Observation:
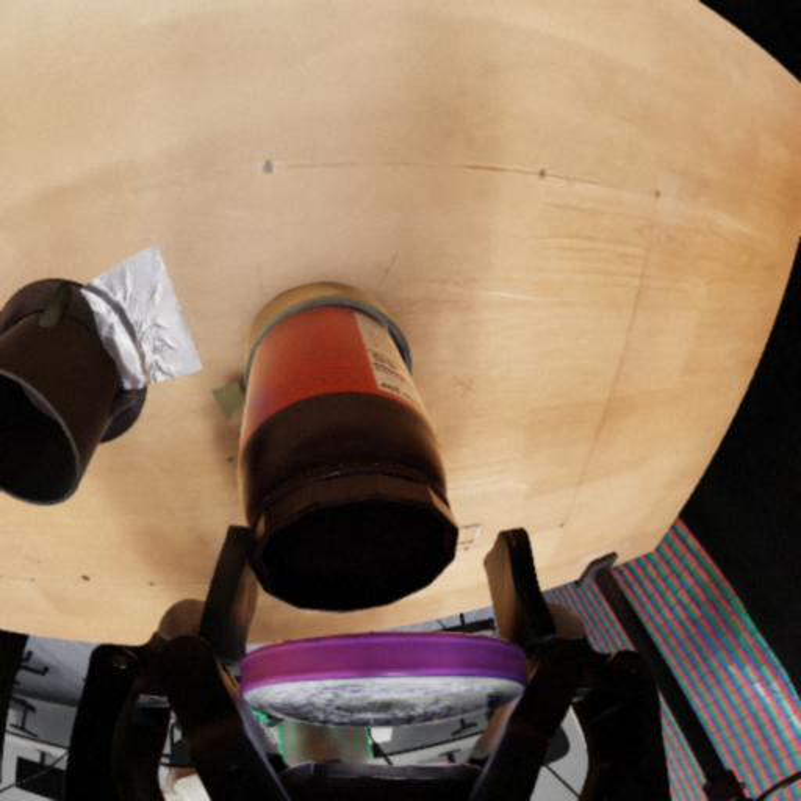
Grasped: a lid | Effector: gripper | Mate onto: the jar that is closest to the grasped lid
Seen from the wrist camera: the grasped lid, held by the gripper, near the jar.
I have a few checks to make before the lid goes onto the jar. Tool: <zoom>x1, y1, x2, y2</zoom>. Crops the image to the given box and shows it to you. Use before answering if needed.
<zoom>160, 371, 590, 801</zoom>
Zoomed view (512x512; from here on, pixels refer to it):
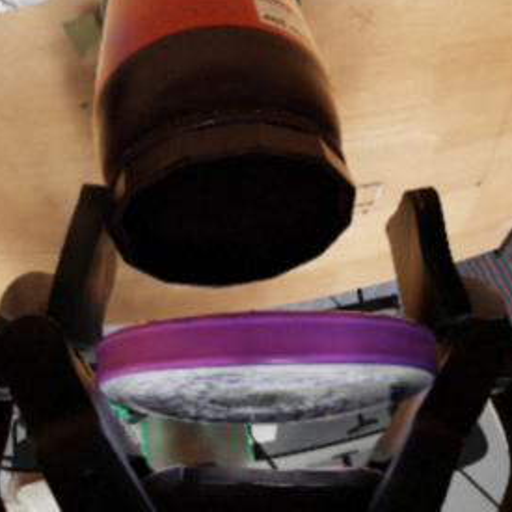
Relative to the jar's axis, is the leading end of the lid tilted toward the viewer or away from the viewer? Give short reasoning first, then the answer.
Leading end at (266, 367)
10 mm back along its center line: (269, 413)
If it were straight, that would be at (277, 412)
The difference has a component of 0.3 px away from the viewer
At about 0.95 px/mm, that's 0.3 / 0.95 = 0.3 mm
Its back end leans asin(0.3 / 10) = 2° that way, so its leading end points toward the viewer
=> Toward
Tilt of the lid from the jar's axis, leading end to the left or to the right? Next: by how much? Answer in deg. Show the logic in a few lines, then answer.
Leading end at (266, 367)
10 mm back along its center line: (269, 413)
If it were straight, that would be at (277, 412)
The difference has a component of 8.5 px to the left
At about 5.26 px/mm, that's 8.5 / 5.26 = 1.6 mm
Its back end leans asin(1.6 / 10) = 9° that way, so its leading end points to the right
=> Right, 9°
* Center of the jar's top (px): (234, 231)
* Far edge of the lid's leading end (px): (274, 397)
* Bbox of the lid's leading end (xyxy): [96, 308, 435, 398]
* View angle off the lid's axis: 75°
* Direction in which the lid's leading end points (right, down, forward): [-0.06, -0.60, 0.80]
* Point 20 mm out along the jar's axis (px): (249, 305)
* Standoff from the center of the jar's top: 35.0 mm
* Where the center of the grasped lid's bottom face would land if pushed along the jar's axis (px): (237, 230)
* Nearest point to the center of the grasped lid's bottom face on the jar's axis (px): (263, 368)
